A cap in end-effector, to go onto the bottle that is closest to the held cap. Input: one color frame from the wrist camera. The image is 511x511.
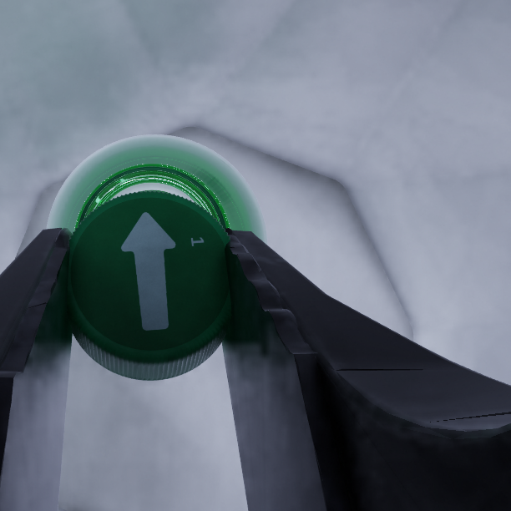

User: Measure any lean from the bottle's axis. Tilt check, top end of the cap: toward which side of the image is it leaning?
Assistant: Right

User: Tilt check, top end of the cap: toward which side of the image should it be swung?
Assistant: Left

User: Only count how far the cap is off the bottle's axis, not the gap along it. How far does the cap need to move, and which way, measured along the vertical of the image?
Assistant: 9.5 mm toward the top

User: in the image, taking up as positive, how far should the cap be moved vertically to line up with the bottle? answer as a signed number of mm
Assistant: +9.5 mm

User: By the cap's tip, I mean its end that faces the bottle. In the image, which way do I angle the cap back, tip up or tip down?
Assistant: Tip up

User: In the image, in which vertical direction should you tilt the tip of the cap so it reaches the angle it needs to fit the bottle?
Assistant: Up
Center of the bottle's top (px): (151, 240)
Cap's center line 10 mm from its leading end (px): (150, 275)
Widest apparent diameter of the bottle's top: 134 px
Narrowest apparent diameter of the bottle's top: 131 px
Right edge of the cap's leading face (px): (234, 295)
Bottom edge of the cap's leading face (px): (150, 381)
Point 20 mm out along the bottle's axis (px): (149, 238)

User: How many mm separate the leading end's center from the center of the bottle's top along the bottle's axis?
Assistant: Hard to tell from nearly end-on: probably 0 to 12 mm. A look from the side would settle it.
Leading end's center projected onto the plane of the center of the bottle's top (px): (149, 292)
